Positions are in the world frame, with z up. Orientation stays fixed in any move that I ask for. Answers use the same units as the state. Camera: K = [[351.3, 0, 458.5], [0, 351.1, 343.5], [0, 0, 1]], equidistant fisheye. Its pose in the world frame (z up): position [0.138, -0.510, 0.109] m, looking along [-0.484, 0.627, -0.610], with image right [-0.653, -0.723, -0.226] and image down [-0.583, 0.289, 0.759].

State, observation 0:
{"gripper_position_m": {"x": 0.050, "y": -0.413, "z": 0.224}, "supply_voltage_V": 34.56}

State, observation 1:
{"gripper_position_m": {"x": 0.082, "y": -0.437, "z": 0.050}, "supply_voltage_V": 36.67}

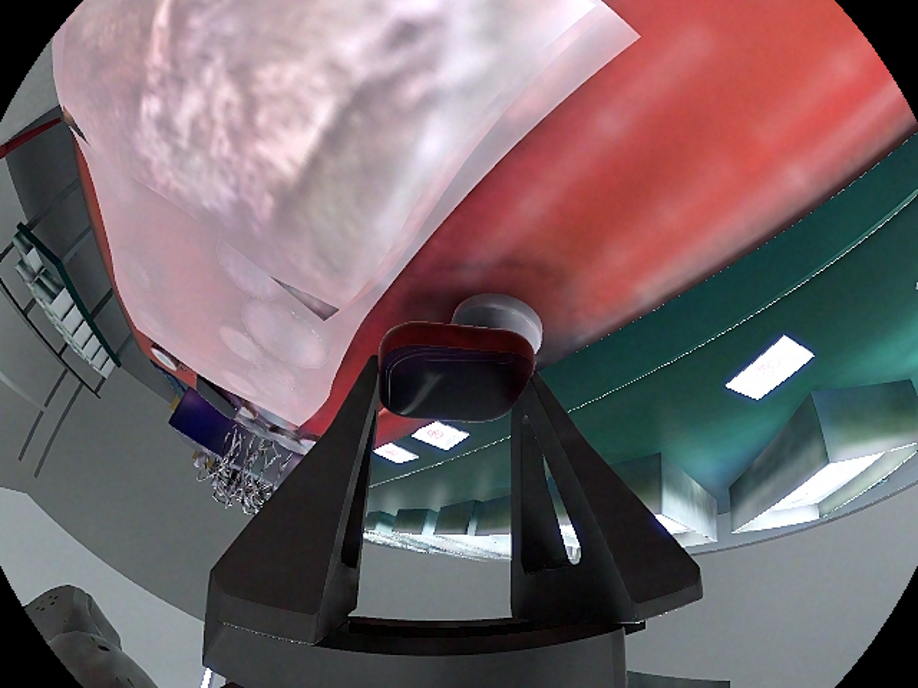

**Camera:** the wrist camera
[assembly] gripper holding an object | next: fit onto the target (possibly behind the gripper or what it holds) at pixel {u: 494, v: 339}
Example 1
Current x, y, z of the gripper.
{"x": 0.082, "y": -0.437, "z": 0.050}
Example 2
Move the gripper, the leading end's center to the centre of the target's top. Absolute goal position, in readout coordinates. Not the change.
{"x": 0.075, "y": -0.446, "z": 0.038}
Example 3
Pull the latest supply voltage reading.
36.67 V
